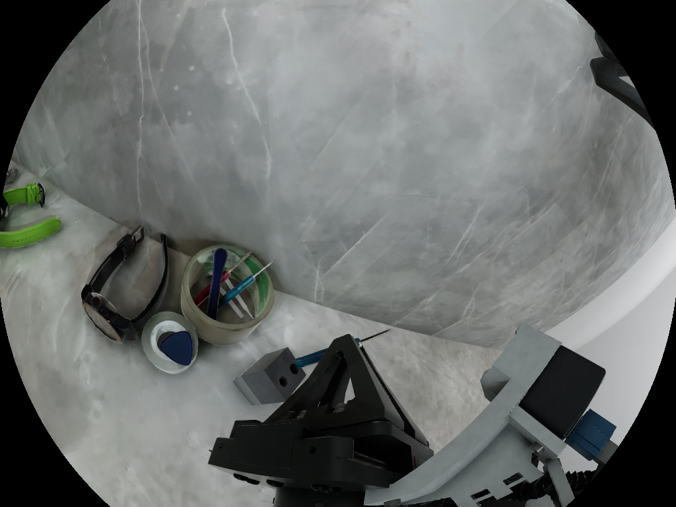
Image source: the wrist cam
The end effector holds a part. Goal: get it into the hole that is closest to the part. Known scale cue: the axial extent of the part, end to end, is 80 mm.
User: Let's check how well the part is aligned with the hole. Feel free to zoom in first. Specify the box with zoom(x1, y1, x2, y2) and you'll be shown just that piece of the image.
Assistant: zoom(260, 300, 360, 400)
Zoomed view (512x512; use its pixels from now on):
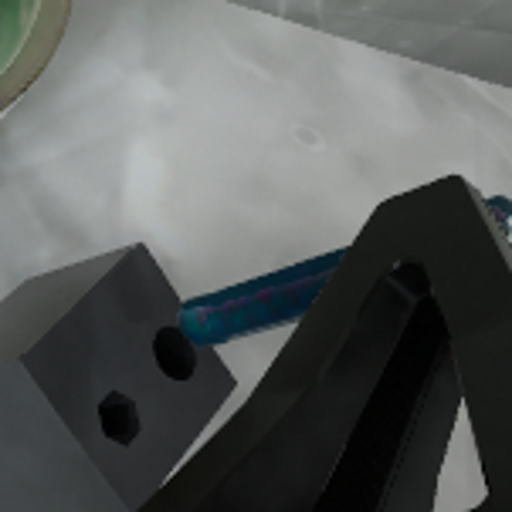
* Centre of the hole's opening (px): [174, 354]
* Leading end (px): [187, 325]
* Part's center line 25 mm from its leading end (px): [324, 283]
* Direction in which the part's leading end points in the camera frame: [-0.84, 0.46, 0.30]
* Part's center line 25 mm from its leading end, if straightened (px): [319, 286]
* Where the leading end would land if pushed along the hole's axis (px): [152, 335]

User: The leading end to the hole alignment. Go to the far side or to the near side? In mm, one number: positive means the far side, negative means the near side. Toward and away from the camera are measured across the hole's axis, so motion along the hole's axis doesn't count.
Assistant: 3.6

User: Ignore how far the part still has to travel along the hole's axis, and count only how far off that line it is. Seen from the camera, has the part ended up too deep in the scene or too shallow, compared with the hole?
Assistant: Too shallow

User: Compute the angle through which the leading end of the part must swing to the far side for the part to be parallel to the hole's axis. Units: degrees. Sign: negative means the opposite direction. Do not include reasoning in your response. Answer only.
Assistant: 3.5
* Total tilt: 3.6 degrees
